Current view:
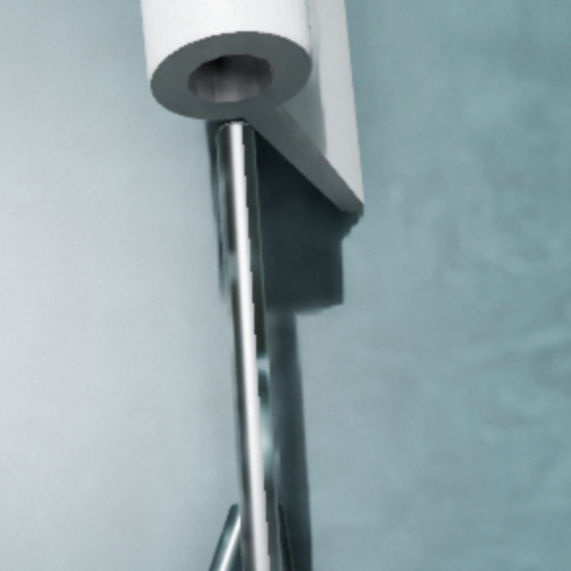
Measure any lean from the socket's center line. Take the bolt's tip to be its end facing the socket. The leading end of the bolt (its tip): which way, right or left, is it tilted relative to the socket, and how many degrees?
Right, 1.8°

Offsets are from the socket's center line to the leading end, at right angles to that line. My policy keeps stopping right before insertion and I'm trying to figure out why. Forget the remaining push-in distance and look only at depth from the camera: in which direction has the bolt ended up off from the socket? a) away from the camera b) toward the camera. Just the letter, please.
a

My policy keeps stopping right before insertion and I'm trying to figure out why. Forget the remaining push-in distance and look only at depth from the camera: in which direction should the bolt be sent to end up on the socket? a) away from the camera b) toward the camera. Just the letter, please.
b
